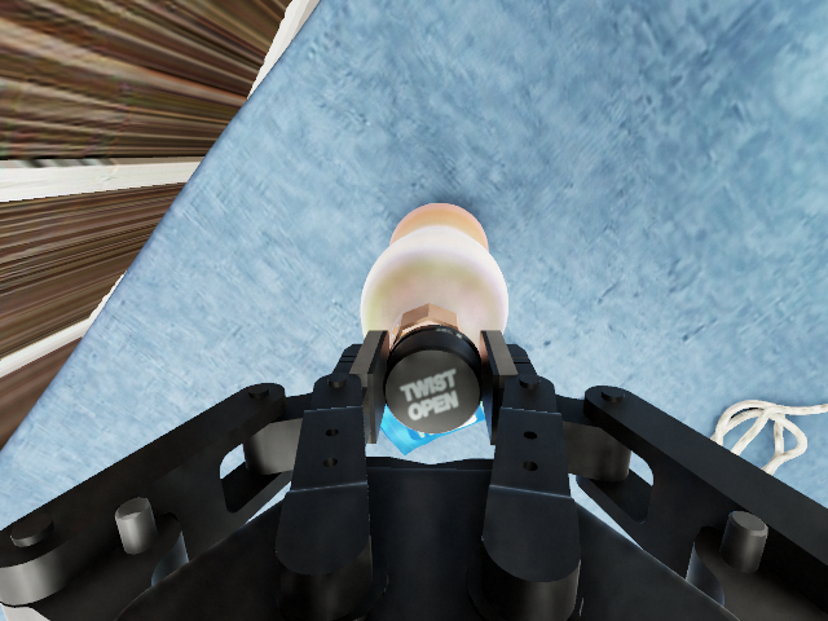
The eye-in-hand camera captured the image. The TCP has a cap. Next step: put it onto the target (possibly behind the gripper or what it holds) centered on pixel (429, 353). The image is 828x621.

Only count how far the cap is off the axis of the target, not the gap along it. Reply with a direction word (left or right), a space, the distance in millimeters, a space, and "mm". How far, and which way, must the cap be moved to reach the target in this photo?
left 2.0 mm
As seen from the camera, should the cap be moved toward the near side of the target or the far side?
near
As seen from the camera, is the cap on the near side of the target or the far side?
far
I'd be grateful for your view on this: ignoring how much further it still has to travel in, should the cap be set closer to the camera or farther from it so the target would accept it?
closer
